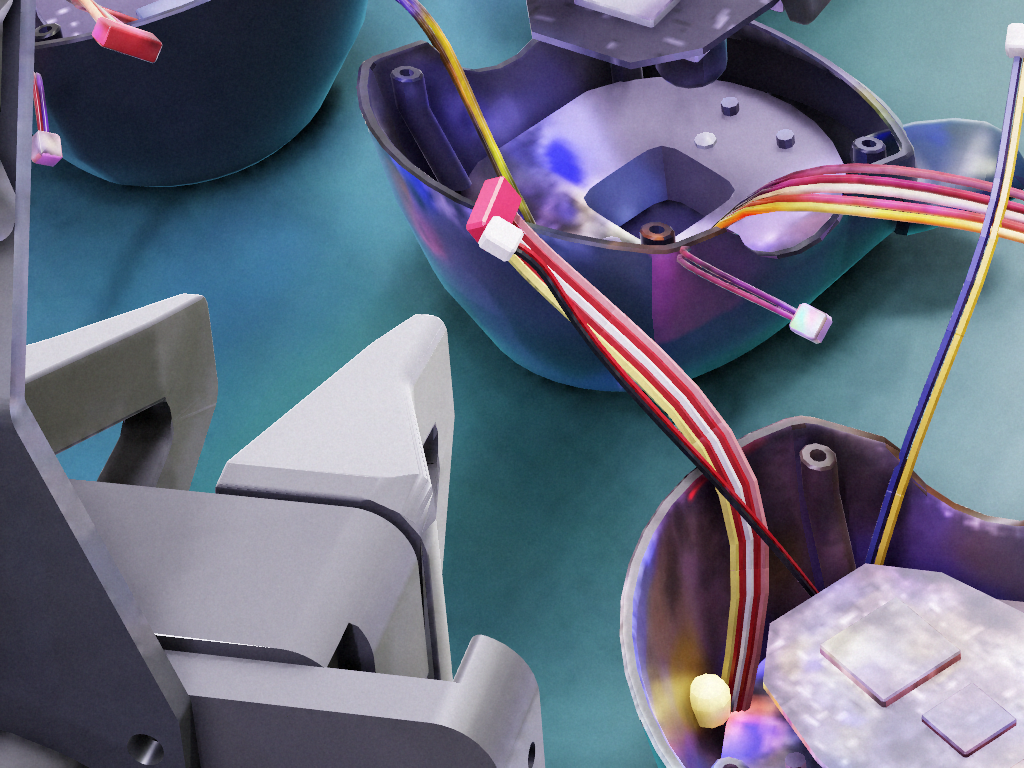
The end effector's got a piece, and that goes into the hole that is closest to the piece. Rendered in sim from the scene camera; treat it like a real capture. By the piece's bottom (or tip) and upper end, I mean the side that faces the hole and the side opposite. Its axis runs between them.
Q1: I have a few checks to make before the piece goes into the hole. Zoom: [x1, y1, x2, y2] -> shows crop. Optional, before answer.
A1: [520, 0, 940, 420]
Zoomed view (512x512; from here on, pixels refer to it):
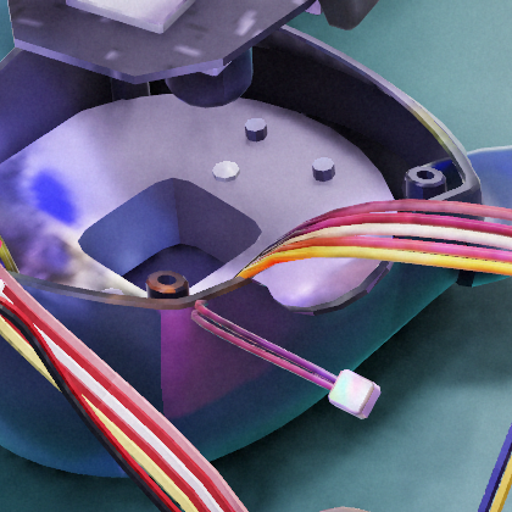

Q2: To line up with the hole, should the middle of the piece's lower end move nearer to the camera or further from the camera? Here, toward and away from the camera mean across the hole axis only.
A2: Further

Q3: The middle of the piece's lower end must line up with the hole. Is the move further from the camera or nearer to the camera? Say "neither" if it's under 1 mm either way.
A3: Further

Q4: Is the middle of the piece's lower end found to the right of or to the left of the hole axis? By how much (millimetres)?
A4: 7.9 mm right

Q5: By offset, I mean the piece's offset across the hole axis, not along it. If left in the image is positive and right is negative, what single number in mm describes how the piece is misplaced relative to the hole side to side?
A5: -7.9 mm

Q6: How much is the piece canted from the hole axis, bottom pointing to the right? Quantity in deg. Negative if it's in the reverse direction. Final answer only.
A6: -2
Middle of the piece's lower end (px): [209, 86]
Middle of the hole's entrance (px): [169, 236]
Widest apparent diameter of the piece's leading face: 88 px
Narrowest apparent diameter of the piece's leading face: 50 px
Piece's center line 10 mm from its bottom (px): [206, 26]
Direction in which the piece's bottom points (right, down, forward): [0.08, 0.76, 0.65]
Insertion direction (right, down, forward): [0.12, 0.73, 0.67]
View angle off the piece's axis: 54°
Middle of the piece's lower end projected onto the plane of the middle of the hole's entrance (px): [227, 253]
